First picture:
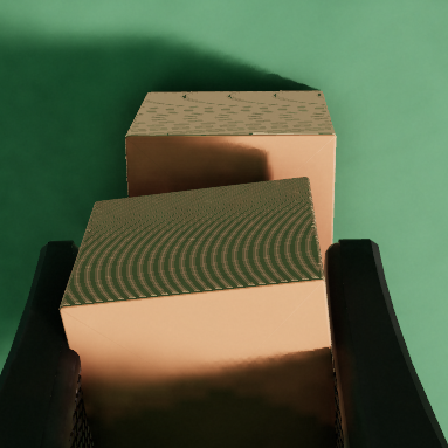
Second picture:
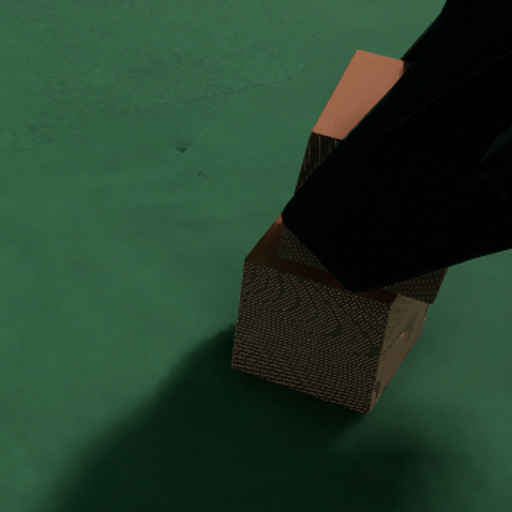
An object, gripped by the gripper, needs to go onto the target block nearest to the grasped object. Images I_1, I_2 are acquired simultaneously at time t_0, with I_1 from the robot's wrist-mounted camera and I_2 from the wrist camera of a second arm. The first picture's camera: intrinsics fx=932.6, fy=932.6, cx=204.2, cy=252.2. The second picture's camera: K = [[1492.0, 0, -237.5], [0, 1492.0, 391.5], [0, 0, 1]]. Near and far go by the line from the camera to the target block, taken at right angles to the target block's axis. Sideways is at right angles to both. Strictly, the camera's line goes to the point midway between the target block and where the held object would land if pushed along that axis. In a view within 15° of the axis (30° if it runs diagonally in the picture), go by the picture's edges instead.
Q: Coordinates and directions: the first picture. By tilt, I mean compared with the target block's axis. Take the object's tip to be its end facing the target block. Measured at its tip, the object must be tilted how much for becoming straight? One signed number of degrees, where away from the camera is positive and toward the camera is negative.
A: +6°
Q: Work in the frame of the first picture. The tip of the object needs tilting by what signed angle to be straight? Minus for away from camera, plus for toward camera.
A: -6°
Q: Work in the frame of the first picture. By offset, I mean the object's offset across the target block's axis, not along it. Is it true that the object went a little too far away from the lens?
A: Yes
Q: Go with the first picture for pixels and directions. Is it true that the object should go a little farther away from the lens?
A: No
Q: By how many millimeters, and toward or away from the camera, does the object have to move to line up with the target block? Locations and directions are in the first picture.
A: 6.0 mm toward the camera.
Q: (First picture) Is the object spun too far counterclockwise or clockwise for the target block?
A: Counterclockwise
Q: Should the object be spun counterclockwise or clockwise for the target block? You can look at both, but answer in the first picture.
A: Clockwise
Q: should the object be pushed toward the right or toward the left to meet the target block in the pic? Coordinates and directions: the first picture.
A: toward the right
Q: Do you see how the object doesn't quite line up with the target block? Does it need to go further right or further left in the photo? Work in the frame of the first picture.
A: It needs to go further right.
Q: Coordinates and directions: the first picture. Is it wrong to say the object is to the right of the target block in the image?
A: Yes
